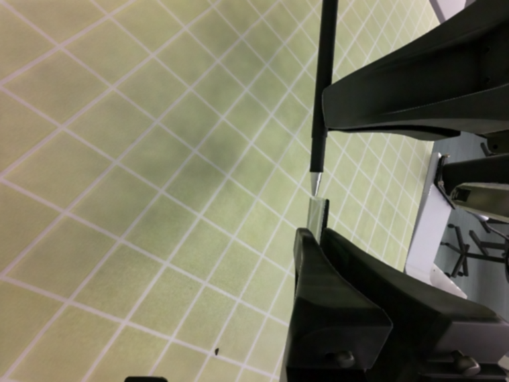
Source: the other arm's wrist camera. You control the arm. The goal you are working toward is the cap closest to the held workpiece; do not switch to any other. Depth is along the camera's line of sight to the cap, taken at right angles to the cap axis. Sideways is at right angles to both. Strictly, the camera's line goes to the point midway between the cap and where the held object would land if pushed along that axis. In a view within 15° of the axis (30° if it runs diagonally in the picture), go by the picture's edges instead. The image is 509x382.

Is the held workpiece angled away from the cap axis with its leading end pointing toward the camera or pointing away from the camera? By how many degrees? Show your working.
If it were straight, the held workpiece would be seen about 77° from end-on
It's seen about 81° from end-on
Its rear end leans 81 - 77 = 4° away from the camera, so its leading end points toward the camera
=> toward, 4°

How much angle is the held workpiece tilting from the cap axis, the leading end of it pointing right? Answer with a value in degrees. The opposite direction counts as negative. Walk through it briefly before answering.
Leading end at (314, 196)
50 mm back along its center line: (321, 114)
If it were straight, that would be at (324, 113)
The difference has a component of 3.4 px left
At about 1.8 px/mm, that's 3.4 / 1.8 = 1.9 mm
Its rear end leans asin(1.9 / 50) = 2° that way, so its leading end points right
=> 2

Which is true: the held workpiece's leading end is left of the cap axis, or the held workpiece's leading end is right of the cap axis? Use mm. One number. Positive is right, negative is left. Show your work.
Leading end at (314, 196), cap at (317, 198)
Gap along the axis ≈ 1.5 mm
Pushed straight in, it lands at (314, 198)
Its miss has a component of 3.4 px left
Scale that way ≈ 1.63 px/mm
Offset = 3.4 / 1.63 = 2.1 mm
=> -2.1
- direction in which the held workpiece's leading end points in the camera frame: [-0.03, 0.99, 0.15]
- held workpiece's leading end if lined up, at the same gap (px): (317, 196)
